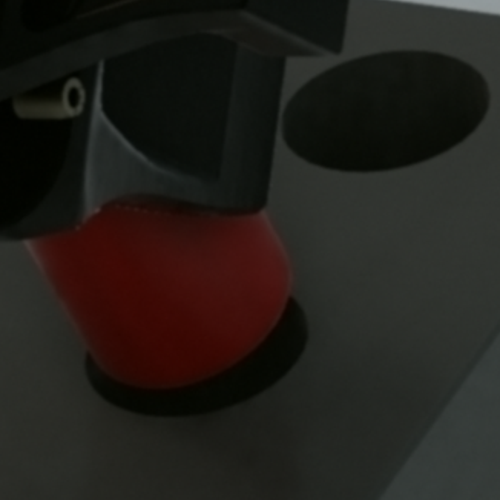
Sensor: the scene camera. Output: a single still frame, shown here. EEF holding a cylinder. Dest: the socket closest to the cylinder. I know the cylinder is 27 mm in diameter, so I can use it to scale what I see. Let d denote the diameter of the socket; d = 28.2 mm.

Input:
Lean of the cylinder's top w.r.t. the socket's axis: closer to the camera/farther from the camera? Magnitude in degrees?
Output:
Closer, 6°
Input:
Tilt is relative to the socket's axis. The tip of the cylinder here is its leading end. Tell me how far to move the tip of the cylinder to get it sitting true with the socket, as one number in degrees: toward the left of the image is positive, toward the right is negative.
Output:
12°
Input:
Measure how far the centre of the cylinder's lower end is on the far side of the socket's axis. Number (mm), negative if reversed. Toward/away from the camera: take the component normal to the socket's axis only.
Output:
-0.2
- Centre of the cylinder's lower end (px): x=192, y=310
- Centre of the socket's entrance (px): x=196, y=345
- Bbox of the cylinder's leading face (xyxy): [91, 230, 294, 392]
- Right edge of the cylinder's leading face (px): x=292, y=268
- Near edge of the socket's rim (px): x=212, y=412
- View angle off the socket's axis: 54°
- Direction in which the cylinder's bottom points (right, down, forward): [0.35, 0.68, 0.65]
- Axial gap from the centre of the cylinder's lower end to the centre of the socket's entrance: 5.5 mm
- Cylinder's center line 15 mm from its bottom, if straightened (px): x=169, y=212
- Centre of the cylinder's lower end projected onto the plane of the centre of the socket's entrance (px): x=200, y=345
